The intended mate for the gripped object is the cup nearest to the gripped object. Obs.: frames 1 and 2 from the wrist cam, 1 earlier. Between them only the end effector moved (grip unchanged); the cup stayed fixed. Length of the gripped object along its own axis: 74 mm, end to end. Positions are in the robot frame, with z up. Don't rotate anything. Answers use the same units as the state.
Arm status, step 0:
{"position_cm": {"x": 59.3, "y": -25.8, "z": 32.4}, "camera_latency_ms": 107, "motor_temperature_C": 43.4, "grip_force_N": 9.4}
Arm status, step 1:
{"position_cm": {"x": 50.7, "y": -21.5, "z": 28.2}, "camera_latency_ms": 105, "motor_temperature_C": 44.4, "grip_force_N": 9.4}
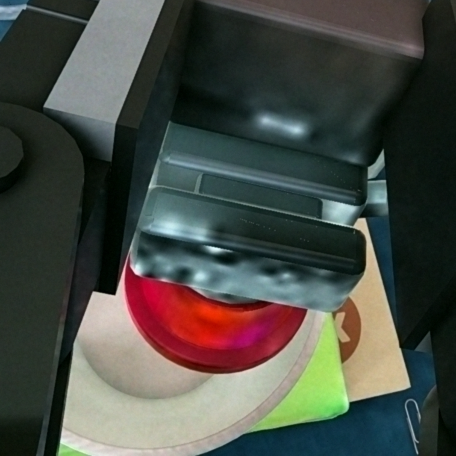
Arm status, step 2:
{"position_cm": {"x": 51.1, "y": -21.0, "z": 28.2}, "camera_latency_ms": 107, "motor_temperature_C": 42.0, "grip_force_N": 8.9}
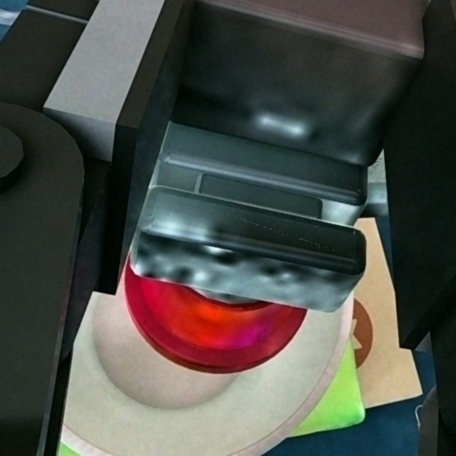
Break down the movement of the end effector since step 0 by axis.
{"x": -8.2, "y": 4.8, "z": -4.2}
